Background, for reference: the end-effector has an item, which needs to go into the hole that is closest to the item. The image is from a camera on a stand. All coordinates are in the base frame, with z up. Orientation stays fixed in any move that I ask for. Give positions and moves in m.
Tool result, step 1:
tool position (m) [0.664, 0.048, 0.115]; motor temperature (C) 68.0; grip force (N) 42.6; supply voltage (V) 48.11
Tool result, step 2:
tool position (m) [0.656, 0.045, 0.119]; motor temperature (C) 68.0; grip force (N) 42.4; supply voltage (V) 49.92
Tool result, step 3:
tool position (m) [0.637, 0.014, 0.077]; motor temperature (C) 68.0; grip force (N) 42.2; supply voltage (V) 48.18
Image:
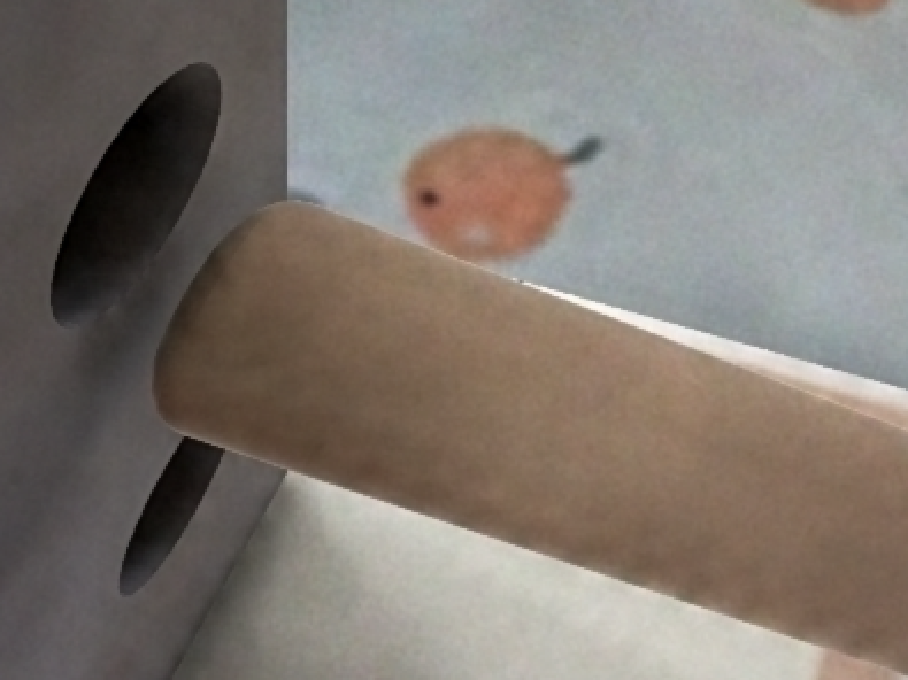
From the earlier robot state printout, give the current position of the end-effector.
[0.637, 0.014, 0.077]
